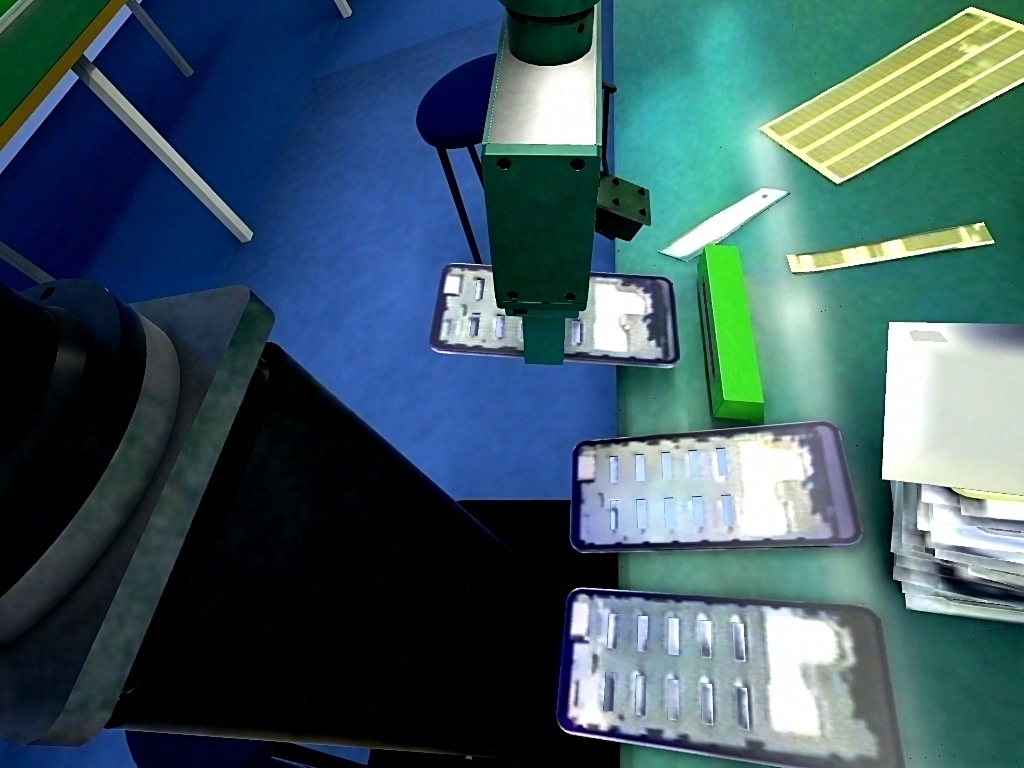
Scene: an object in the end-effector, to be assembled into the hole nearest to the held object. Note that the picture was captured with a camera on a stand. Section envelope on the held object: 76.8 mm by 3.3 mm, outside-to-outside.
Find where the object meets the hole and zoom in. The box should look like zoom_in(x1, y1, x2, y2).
zoom_in(350, 80, 800, 530)
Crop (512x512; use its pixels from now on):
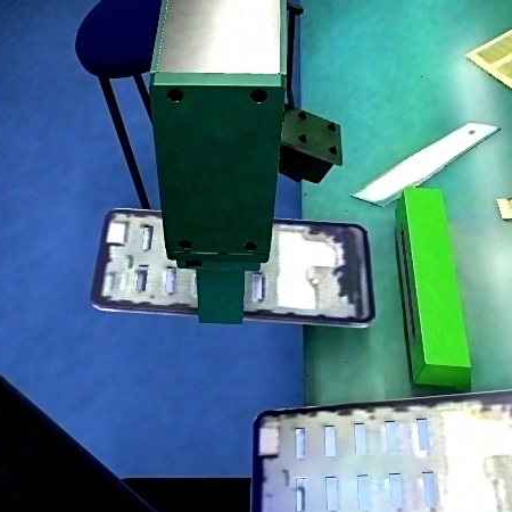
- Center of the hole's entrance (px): (407, 281)
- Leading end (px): (372, 273)
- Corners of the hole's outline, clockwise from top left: (403, 229), (415, 334), (412, 339), (400, 234)
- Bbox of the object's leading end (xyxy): [367, 229, 377, 321]
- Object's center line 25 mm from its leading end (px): (329, 271)
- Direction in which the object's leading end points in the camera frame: [1.00, 0.07, -0.03]
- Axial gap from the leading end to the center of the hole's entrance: 22 mm
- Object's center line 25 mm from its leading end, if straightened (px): (329, 270)
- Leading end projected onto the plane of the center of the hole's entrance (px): (408, 276)
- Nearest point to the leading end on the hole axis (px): (371, 278)
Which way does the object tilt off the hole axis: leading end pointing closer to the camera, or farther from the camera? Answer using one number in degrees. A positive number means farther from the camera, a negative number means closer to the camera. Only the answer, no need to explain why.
0.2
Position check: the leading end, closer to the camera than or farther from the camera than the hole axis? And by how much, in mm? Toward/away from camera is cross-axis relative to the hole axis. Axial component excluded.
Can't tell exactly from this view: probably between 9 mm closer and 1 mm farther. I'd look again from closer, or from another side.
